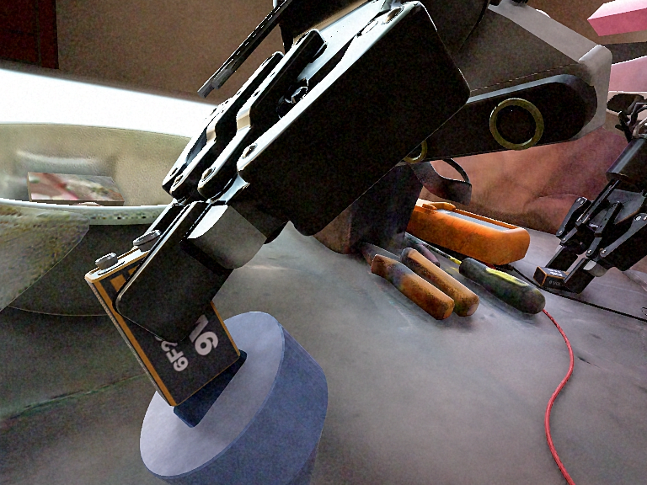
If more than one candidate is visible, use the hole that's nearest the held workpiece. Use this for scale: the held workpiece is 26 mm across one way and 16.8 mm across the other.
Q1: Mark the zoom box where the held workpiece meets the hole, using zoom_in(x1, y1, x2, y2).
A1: zoom_in(0, 195, 290, 485)
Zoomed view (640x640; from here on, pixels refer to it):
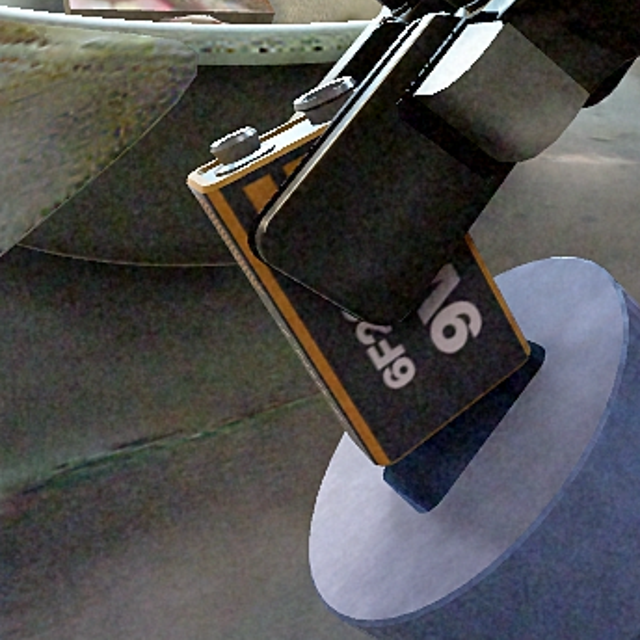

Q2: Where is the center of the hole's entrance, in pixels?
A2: (464, 413)

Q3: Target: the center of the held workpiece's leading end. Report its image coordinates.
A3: (443, 394)

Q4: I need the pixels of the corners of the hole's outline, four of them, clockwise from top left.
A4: (495, 324), (552, 351), (426, 520), (376, 474)

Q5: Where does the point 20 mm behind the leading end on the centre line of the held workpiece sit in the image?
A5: (379, 285)

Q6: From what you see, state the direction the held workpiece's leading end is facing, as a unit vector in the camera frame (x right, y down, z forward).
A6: [0.36, 0.88, 0.32]

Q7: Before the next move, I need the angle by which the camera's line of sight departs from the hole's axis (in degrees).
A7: 58.3°

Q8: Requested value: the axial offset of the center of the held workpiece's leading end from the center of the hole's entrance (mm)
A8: 5 mm

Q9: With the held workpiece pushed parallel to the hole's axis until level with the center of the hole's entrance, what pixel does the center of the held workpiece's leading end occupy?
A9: (466, 413)

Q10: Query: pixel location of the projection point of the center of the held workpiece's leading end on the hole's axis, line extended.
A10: (440, 394)

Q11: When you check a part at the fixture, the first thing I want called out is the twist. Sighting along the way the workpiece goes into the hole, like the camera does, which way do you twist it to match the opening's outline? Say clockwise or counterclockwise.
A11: counterclockwise

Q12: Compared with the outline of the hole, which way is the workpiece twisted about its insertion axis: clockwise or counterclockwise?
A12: It's twisted clockwise.

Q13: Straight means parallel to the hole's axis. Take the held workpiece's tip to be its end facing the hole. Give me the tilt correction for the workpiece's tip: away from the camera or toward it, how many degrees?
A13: Away from the camera, 1.8°

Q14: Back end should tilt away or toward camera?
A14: toward

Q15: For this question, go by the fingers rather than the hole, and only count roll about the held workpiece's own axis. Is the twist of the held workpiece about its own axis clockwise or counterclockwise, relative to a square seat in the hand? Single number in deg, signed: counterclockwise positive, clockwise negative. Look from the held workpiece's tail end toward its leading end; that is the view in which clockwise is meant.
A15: 2.3

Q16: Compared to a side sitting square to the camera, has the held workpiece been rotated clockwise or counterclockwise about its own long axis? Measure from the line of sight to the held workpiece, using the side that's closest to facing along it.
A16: Counterclockwise

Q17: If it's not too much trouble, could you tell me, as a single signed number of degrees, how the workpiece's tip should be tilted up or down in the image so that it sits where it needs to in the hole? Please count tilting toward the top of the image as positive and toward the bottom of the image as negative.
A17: +17.0°

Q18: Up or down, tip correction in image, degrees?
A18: Up 17.0°
